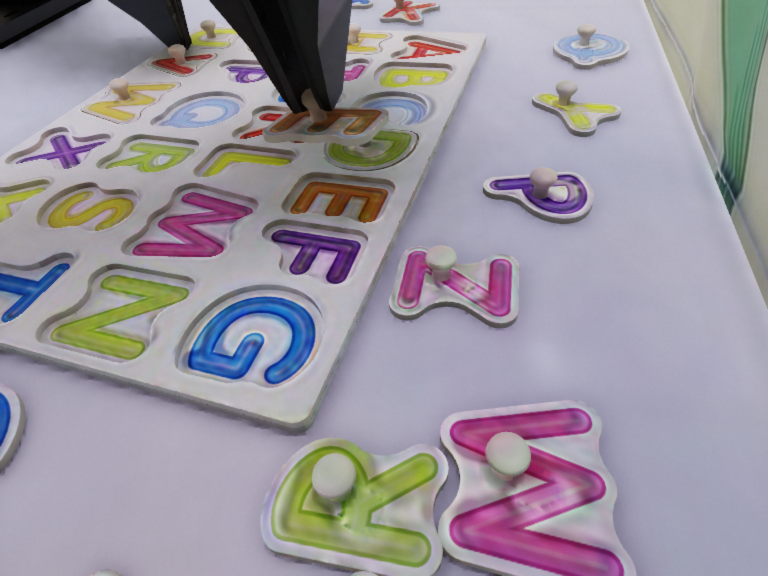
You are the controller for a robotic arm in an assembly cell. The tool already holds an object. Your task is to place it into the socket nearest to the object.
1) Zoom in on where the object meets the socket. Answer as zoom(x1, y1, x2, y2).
zoom(220, 40, 470, 290)
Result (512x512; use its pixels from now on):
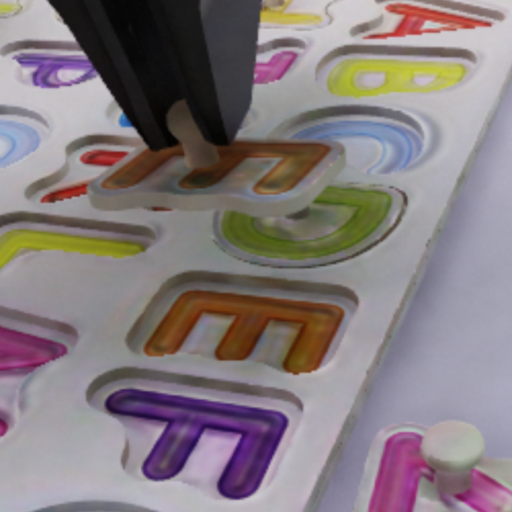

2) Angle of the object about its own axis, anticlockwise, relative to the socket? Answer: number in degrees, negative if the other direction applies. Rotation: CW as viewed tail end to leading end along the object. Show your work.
Across its leading end, its midline runs from [118, 178] to [328, 186]
Matched to the socket, that would run from [114, 181] to [331, 183]
So it's rolled about 4° clockwise
Answer: -4

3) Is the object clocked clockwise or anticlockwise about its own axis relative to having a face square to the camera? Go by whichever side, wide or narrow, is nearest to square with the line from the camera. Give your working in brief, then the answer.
Across its leading end, its midline runs from [118, 178] to [328, 186]
Square to the camera, that would run from [102, 201] to [334, 163]
So it's rolled about 29° clockwise
Answer: clockwise

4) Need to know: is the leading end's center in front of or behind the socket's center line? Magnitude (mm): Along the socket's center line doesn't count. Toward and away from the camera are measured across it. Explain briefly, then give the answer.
Leading end at [219, 182], socket at [243, 318]
Gap along the axis ≈ 31.4 mm
Pushed straight in, it lands at [242, 318]
Its miss has a component of 0.0 px toward the viewer
Scale that way ≈ 2.72 px/mm
Offset = 0.0 / 2.72 = 0.0 mm
Answer: 0.0 mm

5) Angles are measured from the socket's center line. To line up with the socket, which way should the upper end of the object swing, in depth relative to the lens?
Toward the lens

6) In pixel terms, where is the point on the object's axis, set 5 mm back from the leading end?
[214, 156]

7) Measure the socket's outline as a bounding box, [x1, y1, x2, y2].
[127, 270, 359, 373]

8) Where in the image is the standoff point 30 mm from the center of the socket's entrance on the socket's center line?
[220, 189]
